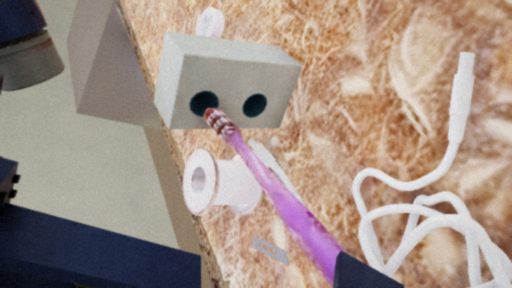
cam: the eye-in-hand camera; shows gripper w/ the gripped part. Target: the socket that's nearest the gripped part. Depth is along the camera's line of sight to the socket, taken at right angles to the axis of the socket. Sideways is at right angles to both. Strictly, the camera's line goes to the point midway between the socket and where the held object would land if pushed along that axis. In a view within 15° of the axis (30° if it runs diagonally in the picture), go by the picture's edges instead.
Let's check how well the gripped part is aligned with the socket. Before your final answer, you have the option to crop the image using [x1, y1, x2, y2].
[150, 80, 250, 180]
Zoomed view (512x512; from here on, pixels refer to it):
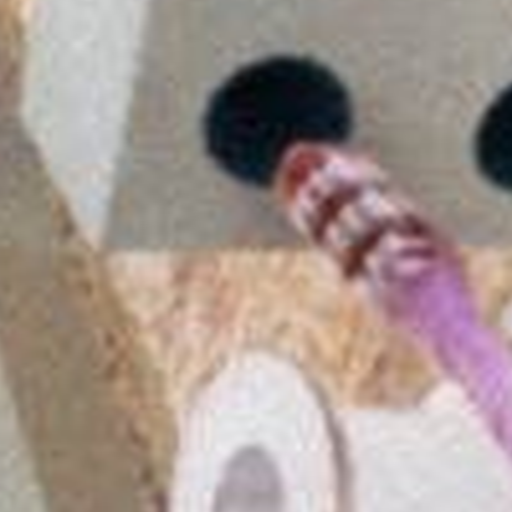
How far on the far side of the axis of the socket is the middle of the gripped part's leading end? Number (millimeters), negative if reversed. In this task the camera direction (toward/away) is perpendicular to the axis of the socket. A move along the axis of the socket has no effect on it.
4.8
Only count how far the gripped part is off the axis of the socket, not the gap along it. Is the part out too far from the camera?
Yes
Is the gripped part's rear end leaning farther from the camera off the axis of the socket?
Yes
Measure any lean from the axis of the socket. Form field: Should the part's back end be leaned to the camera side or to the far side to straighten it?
The back end should be leaned 2° to the camera side.
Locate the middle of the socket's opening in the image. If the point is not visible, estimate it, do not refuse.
[278, 125]
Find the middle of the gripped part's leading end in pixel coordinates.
[309, 161]
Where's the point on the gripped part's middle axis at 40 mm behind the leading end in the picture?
[460, 343]
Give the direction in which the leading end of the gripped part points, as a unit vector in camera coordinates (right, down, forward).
[-0.51, -0.57, 0.65]
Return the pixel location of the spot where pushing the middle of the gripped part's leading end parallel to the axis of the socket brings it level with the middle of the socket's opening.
[299, 147]
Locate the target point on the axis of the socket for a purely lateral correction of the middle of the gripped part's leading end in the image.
[289, 139]
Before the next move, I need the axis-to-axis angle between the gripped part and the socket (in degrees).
3°
